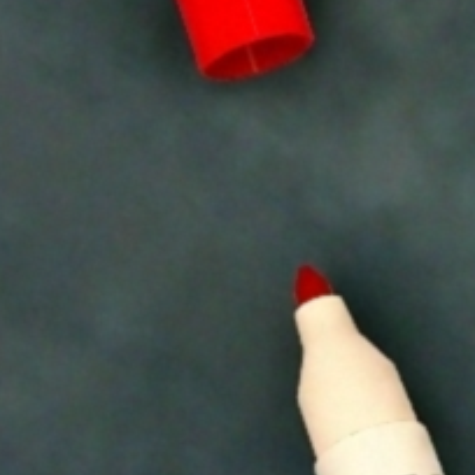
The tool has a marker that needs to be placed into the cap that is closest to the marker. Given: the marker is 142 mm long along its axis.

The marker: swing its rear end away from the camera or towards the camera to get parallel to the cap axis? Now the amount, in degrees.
14° away
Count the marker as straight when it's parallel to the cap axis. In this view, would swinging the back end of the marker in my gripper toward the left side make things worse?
No
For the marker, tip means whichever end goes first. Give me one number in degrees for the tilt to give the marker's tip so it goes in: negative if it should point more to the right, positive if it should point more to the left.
-2°
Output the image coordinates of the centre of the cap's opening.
(257, 56)
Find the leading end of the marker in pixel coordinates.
(304, 268)
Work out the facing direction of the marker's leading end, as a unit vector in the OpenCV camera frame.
[-0.33, -0.81, 0.48]
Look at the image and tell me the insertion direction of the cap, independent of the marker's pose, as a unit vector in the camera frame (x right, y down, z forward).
[-0.30, -0.92, 0.26]
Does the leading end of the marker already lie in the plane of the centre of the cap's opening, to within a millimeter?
No
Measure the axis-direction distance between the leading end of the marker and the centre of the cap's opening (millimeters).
28.8
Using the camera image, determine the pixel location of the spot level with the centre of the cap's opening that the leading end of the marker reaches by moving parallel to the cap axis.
(239, 62)
